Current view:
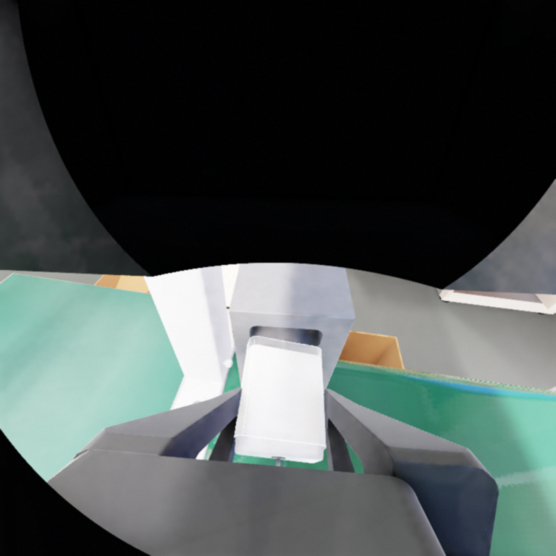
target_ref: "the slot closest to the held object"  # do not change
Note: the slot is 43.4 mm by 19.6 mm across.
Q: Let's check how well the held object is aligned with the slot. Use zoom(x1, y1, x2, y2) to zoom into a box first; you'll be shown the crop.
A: zoom(190, 310, 400, 520)
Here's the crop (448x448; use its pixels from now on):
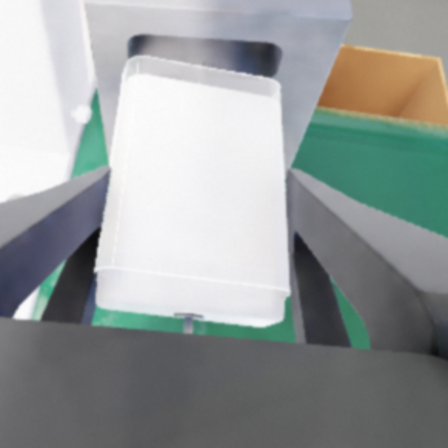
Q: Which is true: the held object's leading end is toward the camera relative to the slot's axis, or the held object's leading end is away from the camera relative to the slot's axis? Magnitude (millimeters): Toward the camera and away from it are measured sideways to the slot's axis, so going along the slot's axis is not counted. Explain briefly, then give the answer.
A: Leading end at (201, 61), slot at (203, 58)
Gap along the axis ≈ 2.3 mm
Pushed straight in, it lands at (202, 54)
Its miss has a component of 3.2 px toward the camera
Scale that way ≈ 1.97 px/mm
Offset = 3.2 / 1.97 = 1.6 mm
Final answer: toward, 1.6 mm
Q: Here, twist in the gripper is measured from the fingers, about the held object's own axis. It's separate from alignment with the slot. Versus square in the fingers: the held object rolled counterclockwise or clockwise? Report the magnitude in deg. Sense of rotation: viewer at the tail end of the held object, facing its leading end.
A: clockwise, 15°
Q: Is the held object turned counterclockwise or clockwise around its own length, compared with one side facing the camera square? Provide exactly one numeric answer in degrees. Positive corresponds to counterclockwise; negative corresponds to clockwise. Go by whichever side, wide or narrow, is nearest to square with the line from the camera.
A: -14
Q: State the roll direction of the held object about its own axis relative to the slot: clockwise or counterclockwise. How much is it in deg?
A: clockwise, 12°
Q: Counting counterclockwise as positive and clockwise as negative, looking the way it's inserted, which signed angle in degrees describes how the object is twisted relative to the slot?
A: -12°
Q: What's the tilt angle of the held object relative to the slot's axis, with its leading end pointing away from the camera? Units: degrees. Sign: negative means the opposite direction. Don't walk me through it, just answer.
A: -3
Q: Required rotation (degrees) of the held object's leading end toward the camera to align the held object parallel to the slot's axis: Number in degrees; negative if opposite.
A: -3
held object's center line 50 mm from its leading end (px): (191, 270)
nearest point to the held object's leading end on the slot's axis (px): (203, 65)
